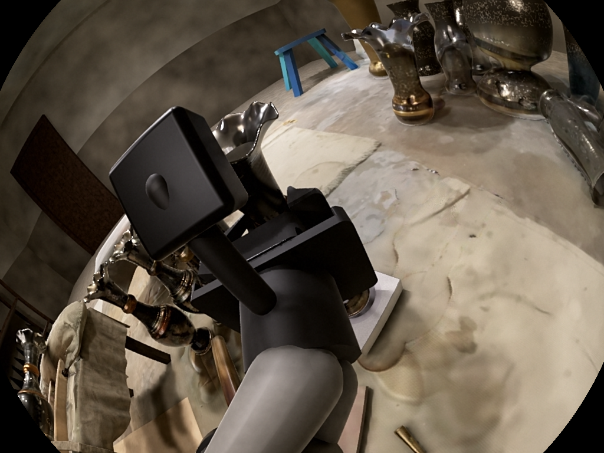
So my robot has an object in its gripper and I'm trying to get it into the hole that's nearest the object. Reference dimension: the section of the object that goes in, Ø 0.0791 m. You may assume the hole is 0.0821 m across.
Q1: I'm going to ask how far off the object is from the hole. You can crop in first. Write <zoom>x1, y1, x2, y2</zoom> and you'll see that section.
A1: <zoom>190, 130, 400, 340</zoom>
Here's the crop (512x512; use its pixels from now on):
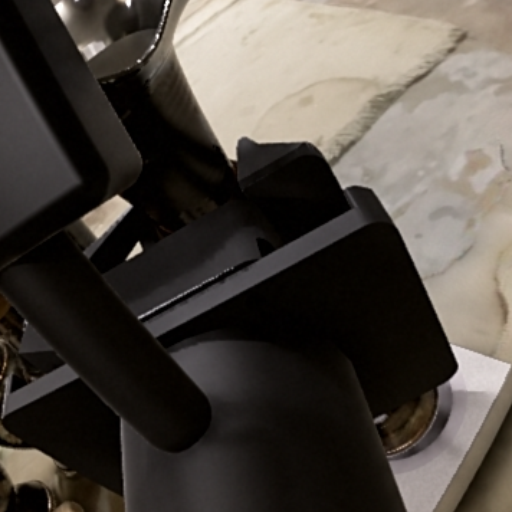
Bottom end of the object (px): [382, 402]
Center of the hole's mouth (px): [394, 404]
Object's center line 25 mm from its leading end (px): [371, 390]
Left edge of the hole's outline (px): [339, 418]
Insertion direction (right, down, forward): [0.46, 0.61, 0.64]
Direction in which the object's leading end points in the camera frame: [0.44, 0.56, 0.70]
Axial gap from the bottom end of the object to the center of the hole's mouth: 0.0137 m
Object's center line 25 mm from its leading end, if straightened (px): [370, 387]
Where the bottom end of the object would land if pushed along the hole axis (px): [388, 409]
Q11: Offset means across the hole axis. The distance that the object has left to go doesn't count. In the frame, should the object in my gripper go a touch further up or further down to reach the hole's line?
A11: up
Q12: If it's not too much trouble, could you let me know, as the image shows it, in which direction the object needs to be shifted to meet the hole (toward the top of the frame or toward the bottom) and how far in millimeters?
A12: Toward the top of the frame, 2.6 mm
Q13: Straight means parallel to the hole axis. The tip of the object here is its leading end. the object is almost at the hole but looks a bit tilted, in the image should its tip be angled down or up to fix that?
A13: its tip should be angled down.
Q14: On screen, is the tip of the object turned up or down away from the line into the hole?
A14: up
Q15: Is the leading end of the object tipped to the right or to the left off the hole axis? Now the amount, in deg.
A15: 1° left
